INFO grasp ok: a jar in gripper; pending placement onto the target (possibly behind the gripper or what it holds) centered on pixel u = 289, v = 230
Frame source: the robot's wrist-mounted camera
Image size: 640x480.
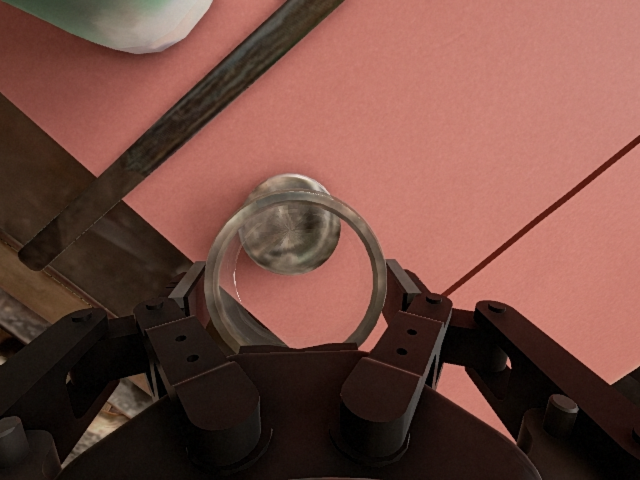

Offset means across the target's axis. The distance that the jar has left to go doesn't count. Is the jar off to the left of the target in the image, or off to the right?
It's off to the right.
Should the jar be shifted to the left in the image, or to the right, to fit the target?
It should be shifted to the left.
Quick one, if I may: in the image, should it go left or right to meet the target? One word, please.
left
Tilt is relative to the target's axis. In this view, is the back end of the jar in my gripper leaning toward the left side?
Yes
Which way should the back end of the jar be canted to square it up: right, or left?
It should be canted right.
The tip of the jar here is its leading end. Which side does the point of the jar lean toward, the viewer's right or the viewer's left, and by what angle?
The viewer's right, 2°
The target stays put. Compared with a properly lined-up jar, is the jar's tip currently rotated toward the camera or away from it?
The tip is rotated 21° away from the camera.
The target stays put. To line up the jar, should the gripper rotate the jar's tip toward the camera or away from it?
Rotate the tip 21° toward the camera.
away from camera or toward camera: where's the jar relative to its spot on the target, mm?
away from camera, 11 mm
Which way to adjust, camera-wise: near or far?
Near.
